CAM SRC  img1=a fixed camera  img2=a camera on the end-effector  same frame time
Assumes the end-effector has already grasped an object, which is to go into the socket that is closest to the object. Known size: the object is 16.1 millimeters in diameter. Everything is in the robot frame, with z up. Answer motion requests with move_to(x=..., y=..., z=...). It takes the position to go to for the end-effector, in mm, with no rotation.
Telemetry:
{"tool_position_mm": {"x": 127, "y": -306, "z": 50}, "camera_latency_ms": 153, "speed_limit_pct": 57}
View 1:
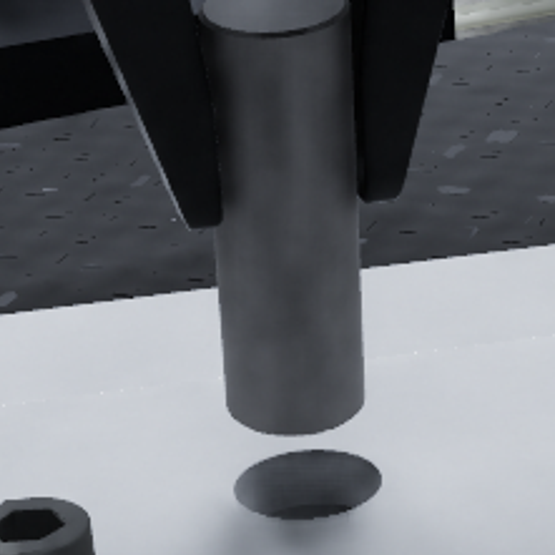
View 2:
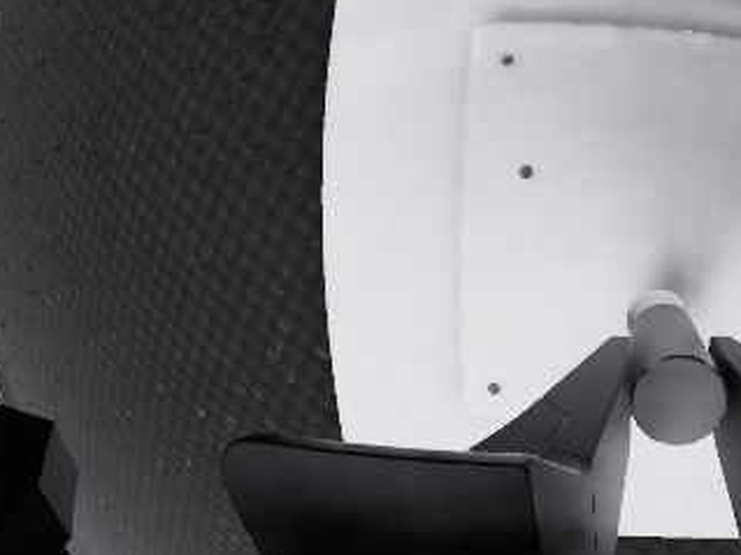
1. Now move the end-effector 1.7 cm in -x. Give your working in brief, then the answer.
Now at {"x": 127, "y": -306, "z": 50}
Move by {"x": -17, "y": 0, "z": 0}
x: 127 - 17 = 110
y: -306 + 0 = -306
z: 50 + 0 = 50
Answer: move_to(x=110, y=-306, z=50)

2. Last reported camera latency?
153 ms
